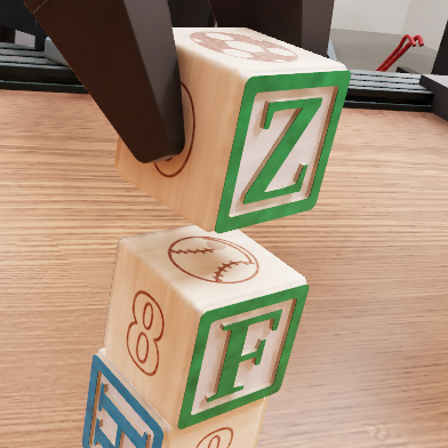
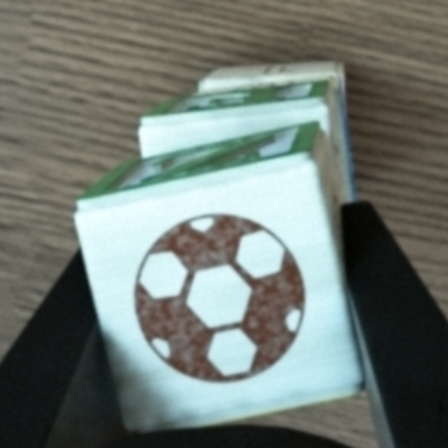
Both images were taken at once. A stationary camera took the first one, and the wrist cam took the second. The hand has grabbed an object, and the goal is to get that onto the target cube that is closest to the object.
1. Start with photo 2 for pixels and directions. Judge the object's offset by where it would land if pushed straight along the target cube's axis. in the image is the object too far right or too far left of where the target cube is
too far right
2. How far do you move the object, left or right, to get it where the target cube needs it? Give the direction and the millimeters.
1 mm left
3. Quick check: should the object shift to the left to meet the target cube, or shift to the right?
It should shift to the left.
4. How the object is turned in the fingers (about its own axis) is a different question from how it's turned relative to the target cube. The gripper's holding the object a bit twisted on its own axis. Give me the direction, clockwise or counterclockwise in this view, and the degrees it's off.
Counterclockwise, 5°
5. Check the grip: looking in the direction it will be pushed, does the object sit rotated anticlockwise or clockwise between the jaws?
It sits rotated anticlockwise between the jaws.
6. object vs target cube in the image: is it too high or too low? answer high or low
low
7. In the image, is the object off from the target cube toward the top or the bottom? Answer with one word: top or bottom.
bottom
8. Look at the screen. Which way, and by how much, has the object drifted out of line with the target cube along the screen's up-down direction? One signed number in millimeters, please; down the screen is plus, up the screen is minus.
+3 mm
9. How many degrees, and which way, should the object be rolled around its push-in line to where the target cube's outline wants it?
6° clockwise.
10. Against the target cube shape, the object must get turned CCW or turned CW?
CW
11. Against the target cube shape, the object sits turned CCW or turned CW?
CCW
